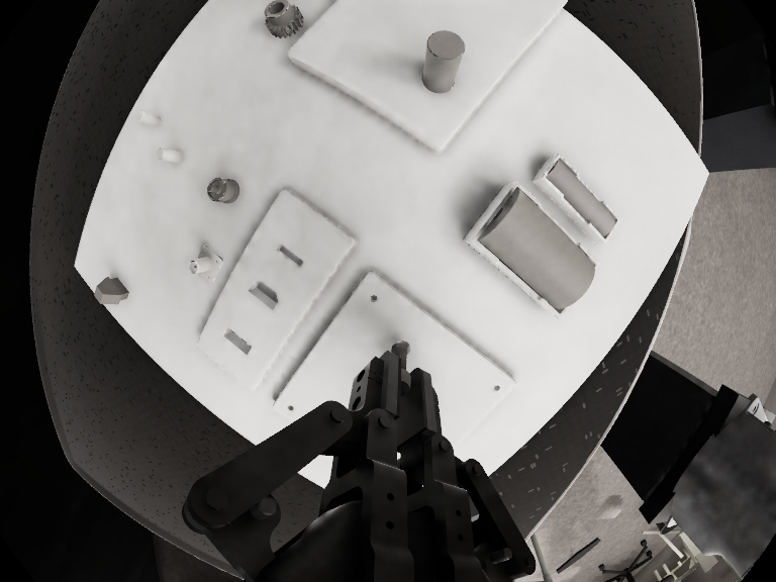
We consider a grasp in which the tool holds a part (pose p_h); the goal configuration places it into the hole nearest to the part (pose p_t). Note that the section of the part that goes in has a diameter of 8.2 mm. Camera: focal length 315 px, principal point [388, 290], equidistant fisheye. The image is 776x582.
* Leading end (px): [399, 348]
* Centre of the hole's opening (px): [402, 348]
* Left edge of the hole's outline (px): [394, 348]
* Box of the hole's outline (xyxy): [394, 340, 410, 355]
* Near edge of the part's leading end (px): [399, 342]
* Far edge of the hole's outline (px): [401, 355]
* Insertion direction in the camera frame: [0.05, -0.20, 0.98]
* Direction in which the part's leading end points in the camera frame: [0.07, -0.54, 0.84]
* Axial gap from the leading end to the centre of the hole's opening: 6 mm
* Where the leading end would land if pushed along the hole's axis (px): [399, 343]

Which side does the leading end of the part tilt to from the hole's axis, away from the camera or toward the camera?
Toward

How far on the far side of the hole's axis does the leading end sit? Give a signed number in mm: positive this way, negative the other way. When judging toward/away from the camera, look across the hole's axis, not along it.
-3

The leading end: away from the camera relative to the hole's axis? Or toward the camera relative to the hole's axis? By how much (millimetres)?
Toward, 3 mm

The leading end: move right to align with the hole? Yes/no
Yes

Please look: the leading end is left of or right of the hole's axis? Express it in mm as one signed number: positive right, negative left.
-1
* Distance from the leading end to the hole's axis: 3 mm
